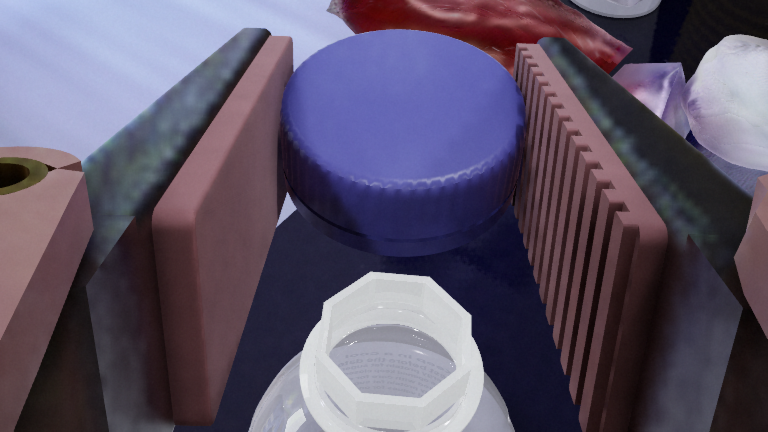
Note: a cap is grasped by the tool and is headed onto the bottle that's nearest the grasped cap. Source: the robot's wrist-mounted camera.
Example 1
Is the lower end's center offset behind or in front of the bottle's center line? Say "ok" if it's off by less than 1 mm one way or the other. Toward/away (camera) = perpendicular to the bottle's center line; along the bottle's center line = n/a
Behind
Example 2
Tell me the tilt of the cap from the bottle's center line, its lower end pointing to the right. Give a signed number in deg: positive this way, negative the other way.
1
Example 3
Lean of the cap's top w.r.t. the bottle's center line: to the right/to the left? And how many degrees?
1° left
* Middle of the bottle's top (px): (395, 334)
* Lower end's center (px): (400, 165)
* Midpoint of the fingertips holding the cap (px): (401, 109)
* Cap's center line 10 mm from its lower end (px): (403, 109)
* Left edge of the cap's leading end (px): (285, 156)
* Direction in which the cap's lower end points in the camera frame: [-0.02, 0.66, 0.75]
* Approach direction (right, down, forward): [-0.05, 0.66, 0.75]
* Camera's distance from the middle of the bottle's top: 12.5 cm
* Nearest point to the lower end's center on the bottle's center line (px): (409, 204)
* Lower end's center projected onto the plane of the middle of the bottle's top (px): (388, 298)
